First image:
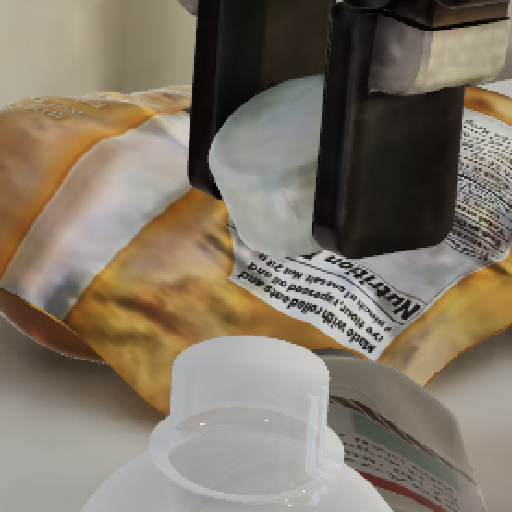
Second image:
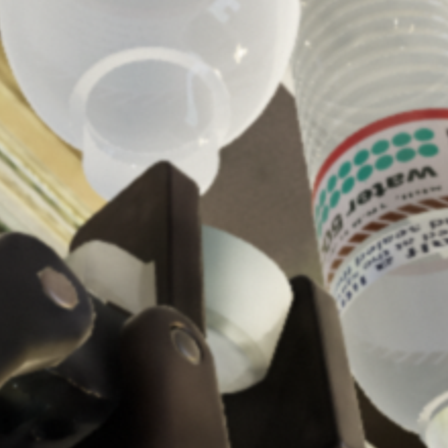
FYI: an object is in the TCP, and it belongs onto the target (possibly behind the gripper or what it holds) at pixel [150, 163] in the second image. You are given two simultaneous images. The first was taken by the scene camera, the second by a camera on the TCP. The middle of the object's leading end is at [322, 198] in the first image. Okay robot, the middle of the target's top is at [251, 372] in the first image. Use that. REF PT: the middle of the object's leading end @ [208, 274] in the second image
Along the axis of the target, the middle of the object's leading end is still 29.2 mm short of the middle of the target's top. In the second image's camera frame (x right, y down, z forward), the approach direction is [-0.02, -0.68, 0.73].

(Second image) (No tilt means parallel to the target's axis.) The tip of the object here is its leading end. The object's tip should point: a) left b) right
a
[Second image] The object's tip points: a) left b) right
b
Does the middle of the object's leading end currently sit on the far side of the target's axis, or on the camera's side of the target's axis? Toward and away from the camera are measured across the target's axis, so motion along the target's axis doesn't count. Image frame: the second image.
camera's side
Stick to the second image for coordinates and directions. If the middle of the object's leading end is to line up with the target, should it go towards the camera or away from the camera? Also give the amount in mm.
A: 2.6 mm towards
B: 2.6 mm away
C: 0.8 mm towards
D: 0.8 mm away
B
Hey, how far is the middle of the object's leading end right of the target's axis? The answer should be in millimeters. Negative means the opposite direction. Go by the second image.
8.8
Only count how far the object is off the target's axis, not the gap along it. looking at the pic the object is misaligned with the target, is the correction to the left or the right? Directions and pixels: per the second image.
to the left
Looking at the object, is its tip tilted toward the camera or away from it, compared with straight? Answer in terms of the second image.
toward
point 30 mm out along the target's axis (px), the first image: [262, 195]
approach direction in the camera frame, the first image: [-0.02, 0.89, 0.45]
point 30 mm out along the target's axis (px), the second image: [152, 291]
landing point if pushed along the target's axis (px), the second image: [200, 150]
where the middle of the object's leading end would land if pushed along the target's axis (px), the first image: [310, 370]
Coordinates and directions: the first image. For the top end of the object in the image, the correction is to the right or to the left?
right
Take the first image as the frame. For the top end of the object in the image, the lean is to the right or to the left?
left
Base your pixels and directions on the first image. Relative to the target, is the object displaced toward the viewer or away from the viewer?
Away from the viewer
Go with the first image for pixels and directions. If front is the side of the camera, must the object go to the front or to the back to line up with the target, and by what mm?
To the front, 1.9 mm.
